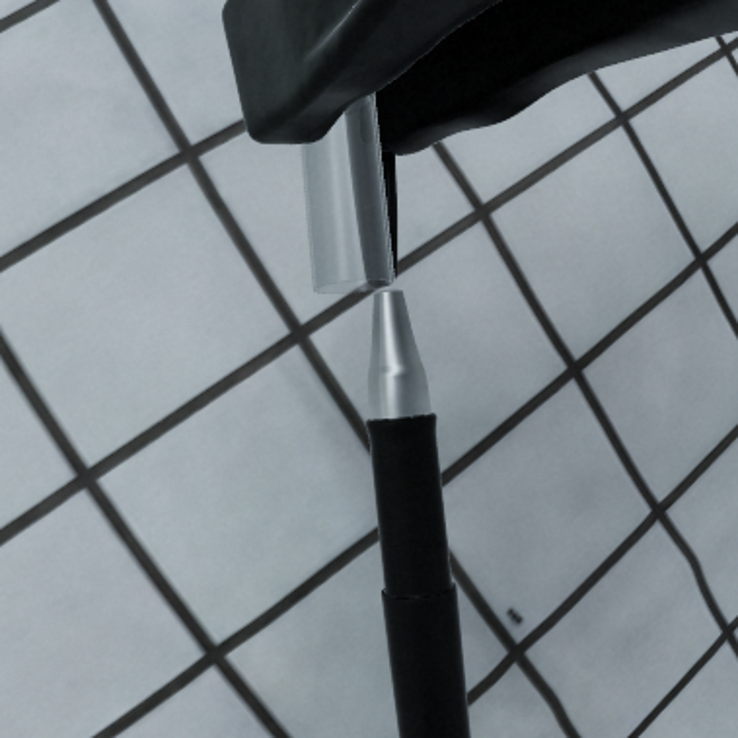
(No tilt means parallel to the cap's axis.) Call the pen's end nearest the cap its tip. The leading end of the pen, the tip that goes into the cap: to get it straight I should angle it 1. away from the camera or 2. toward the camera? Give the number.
1
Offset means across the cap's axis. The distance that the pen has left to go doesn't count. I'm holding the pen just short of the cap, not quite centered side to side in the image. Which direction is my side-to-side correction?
Leftward.
